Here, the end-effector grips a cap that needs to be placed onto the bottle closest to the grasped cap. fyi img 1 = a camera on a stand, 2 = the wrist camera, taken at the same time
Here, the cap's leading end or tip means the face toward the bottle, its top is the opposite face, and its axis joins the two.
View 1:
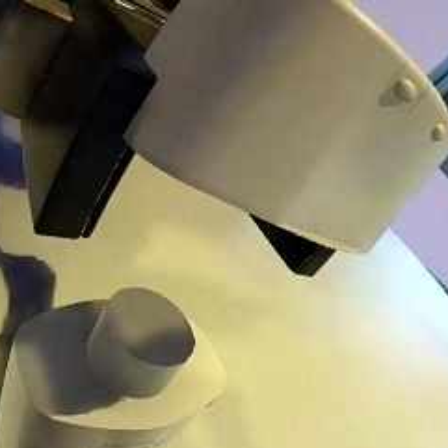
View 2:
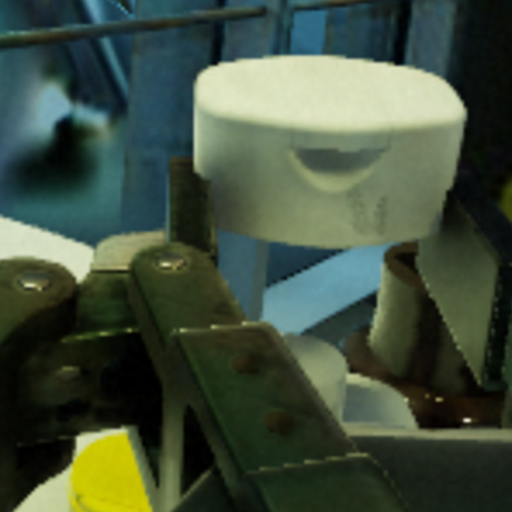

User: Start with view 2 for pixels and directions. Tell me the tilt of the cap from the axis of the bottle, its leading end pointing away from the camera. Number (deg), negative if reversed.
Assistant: 11
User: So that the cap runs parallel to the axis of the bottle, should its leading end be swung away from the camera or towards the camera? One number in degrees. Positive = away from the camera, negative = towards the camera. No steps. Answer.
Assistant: -11
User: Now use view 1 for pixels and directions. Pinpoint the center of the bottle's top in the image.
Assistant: x=152, y=324
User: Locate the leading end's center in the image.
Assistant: x=259, y=186
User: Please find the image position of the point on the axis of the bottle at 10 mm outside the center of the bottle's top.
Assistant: x=178, y=286
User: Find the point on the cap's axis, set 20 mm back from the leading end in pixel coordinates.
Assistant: x=344, y=71
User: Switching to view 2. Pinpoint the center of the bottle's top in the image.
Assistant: x=300, y=357
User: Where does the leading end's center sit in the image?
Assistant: x=315, y=200
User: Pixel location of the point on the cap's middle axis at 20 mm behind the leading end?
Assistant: x=326, y=104
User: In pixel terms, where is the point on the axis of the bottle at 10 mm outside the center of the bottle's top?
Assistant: x=305, y=310
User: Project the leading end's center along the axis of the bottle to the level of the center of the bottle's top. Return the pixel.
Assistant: x=300, y=356
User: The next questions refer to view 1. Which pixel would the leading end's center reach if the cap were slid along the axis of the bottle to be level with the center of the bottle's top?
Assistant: x=152, y=326
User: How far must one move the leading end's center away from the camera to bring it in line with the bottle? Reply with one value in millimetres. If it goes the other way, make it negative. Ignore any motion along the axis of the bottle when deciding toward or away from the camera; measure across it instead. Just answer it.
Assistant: 0.4
